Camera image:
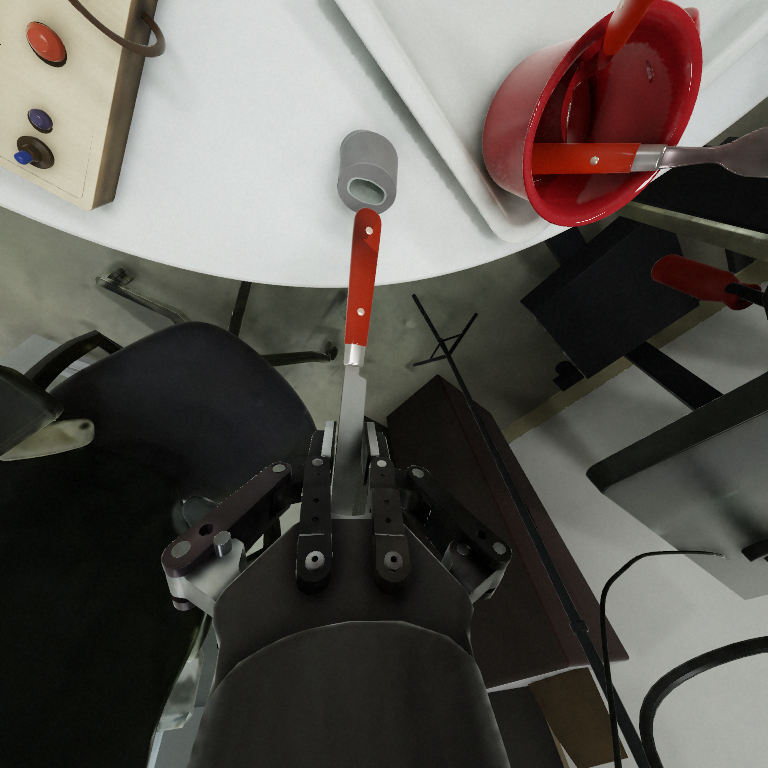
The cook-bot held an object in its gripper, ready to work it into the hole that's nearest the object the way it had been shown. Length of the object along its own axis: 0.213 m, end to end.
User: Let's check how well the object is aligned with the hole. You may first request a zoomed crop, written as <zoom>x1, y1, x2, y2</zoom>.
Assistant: <zoom>270, 120, 470, 320</zoom>
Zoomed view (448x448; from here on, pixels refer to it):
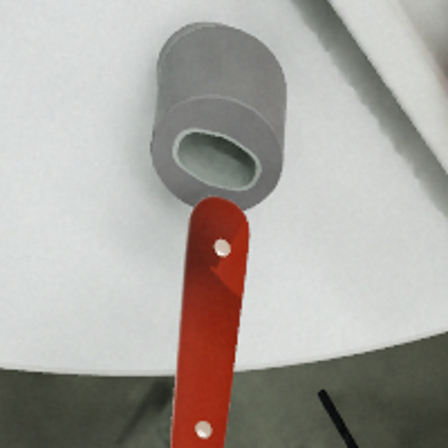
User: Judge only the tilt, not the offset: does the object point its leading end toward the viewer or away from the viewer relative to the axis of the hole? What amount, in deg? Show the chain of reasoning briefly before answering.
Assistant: If it were straight, the object would be seen about 44° from end-on
It's seen about 59° from end-on
Its rear end leans 59 - 44 = 15° away from the viewer, so its leading end points toward the viewer
=> 15 deg toward
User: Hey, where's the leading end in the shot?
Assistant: [222, 200]
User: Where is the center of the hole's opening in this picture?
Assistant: [217, 161]
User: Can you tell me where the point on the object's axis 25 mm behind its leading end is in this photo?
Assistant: [213, 286]
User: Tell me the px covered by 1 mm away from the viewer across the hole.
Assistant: 3.0
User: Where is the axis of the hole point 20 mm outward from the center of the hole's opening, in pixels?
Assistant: [212, 217]
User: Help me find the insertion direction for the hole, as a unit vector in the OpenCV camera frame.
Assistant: [0.06, -0.96, 0.28]
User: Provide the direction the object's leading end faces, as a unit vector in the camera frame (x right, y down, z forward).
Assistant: [0.10, -0.99, 0.04]
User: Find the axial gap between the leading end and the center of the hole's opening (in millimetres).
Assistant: 14.1
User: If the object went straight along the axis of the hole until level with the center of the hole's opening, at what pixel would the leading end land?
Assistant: [225, 161]
